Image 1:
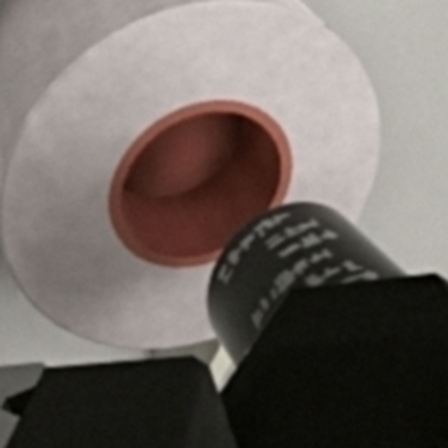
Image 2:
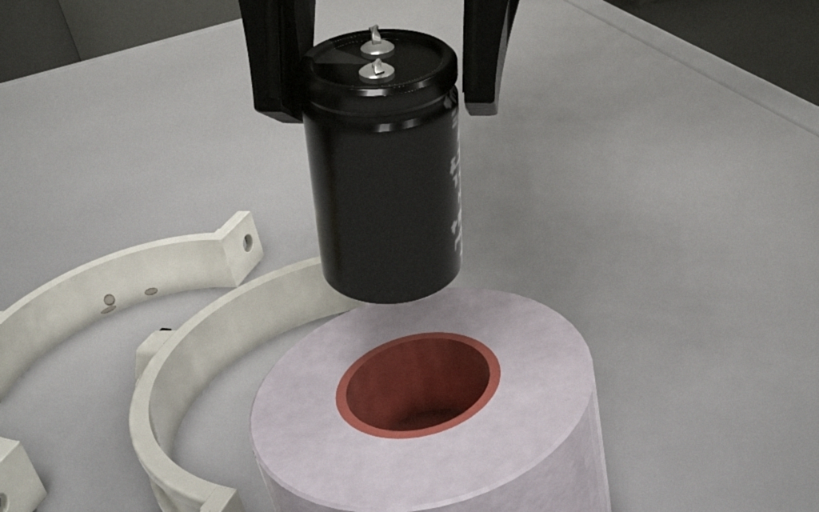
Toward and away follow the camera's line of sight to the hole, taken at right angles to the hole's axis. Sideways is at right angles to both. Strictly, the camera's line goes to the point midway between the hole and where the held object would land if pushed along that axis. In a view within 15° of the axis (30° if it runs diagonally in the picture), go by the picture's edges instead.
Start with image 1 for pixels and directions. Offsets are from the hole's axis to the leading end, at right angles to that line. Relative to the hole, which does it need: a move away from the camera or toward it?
away
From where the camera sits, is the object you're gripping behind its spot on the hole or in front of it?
In front
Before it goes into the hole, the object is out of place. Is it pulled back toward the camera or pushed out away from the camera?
Pulled back
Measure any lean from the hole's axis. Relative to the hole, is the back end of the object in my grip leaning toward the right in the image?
Yes
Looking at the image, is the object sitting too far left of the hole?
No
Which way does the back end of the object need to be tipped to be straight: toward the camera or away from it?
The back end needs to be tipped away from the camera.
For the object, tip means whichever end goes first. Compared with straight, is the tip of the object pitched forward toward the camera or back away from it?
The tip is pitched back away from the camera.
